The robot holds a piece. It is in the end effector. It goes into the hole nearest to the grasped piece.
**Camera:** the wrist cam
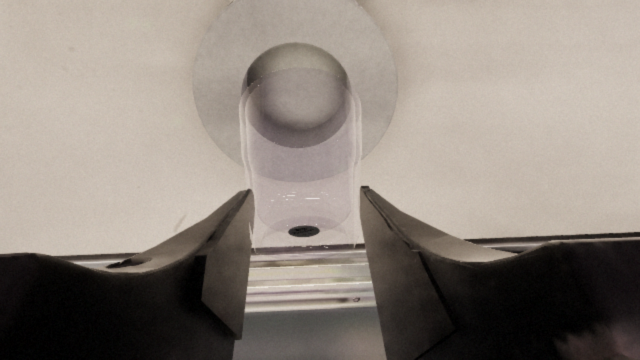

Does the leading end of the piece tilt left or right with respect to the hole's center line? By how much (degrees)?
1 deg left
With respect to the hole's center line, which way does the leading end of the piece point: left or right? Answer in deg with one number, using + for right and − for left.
-1
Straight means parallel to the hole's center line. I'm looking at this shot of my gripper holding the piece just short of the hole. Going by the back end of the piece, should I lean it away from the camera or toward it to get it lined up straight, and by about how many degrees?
Toward the camera, 25°
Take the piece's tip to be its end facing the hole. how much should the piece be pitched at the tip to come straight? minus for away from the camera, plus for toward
-25°
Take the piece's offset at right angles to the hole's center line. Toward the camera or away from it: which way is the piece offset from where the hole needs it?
Toward
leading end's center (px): (300, 114)
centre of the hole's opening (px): (297, 100)
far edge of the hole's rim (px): (297, 148)
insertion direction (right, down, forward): [-0.05, -0.58, 0.82]
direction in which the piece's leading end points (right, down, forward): [-0.06, -0.86, 0.50]
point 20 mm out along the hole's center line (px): (297, 114)
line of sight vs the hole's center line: 22 deg
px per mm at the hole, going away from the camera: 1.6
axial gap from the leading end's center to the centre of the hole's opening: 23.7 mm
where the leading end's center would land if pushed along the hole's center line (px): (300, 97)
